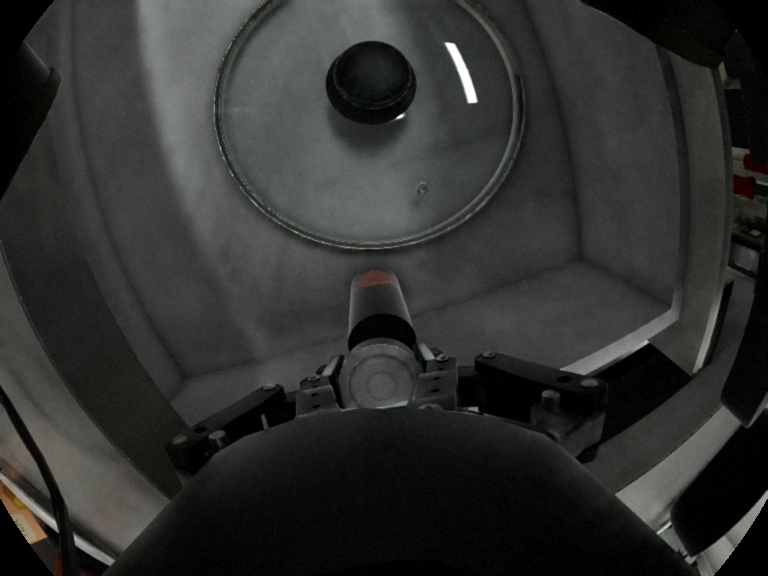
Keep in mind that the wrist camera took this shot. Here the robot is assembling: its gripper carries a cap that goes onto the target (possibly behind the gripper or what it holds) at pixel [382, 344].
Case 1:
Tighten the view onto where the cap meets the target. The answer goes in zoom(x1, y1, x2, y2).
zoom(310, 300, 450, 440)
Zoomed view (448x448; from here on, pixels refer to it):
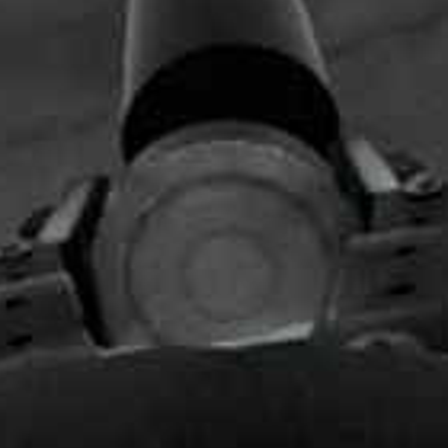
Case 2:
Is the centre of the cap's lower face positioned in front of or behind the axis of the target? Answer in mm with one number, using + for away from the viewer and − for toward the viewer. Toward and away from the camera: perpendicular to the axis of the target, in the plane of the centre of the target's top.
0
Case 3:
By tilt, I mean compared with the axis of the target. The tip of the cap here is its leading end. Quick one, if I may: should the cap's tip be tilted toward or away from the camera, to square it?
Toward
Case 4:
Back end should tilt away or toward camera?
away
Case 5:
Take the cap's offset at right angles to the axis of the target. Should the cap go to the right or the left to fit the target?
It should go to the right.
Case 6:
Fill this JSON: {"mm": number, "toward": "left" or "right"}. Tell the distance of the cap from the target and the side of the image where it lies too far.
{"mm": 3, "toward": "left"}
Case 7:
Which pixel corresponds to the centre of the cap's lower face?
(228, 245)
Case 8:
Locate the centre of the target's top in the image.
(231, 141)
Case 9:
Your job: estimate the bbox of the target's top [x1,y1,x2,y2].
[121, 43, 340, 228]
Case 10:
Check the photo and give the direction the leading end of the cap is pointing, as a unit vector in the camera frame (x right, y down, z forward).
[-0.02, -0.07, 1.00]
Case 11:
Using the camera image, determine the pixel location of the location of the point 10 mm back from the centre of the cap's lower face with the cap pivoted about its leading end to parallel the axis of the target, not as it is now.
(232, 287)
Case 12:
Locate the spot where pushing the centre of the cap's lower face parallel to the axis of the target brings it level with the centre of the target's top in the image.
(216, 143)
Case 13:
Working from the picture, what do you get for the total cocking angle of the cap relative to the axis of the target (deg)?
19 degrees
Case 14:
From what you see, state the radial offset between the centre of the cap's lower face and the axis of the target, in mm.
3 mm
